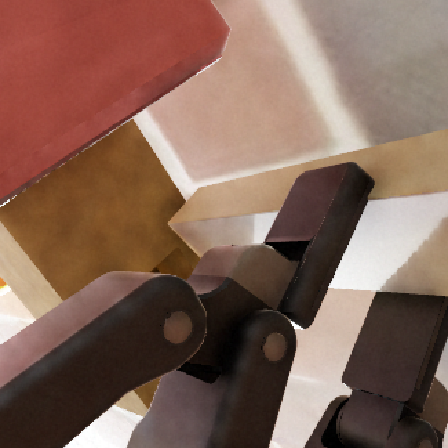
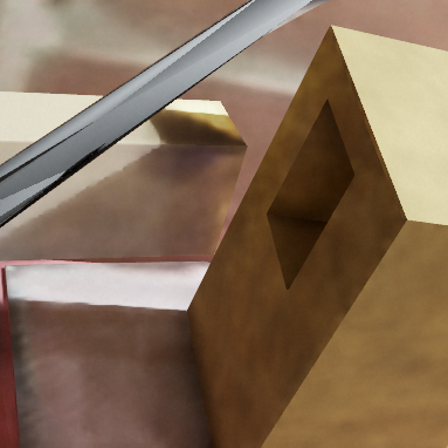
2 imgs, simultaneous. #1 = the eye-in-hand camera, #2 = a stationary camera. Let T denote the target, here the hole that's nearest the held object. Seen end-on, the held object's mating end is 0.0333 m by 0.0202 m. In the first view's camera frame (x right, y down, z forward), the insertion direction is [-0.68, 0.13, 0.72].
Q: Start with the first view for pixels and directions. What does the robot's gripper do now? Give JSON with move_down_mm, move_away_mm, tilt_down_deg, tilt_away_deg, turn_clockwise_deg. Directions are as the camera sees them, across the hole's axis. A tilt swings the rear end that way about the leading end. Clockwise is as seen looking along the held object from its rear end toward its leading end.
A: {"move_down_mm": 27.6, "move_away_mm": -5.5, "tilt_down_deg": -2, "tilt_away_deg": 7, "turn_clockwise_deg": 9}

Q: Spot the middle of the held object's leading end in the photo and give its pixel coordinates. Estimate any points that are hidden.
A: [210, 233]

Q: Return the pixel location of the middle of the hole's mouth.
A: [181, 303]

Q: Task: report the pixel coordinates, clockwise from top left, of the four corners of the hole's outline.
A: [132, 287], [177, 246], [224, 316], [185, 361]

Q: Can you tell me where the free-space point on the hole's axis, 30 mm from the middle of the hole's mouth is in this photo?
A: [226, 306]

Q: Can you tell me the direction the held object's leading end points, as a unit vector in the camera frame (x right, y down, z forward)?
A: [-0.58, 0.11, 0.81]

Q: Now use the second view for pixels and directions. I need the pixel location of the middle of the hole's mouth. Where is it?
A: [307, 196]

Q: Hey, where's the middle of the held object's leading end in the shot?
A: [218, 178]

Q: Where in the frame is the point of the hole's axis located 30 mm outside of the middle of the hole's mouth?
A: [184, 178]

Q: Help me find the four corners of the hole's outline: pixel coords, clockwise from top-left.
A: [327, 98], [355, 175], [287, 292], [266, 213]

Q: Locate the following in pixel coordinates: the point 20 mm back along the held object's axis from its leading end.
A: [141, 178]

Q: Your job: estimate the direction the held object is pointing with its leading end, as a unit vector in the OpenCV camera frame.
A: [0.87, 0.02, 0.50]

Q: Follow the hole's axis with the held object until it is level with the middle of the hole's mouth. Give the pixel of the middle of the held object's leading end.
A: [261, 185]

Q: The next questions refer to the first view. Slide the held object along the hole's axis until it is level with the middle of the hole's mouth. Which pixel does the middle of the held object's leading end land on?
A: [193, 235]

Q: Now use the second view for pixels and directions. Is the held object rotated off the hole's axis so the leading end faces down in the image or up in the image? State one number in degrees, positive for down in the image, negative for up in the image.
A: -7

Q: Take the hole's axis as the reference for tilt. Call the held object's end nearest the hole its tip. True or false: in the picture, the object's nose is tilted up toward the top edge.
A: True

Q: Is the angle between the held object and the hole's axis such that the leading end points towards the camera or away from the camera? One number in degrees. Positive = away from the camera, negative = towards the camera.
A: +3

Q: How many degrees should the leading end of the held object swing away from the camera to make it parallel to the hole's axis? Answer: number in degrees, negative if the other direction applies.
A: -3
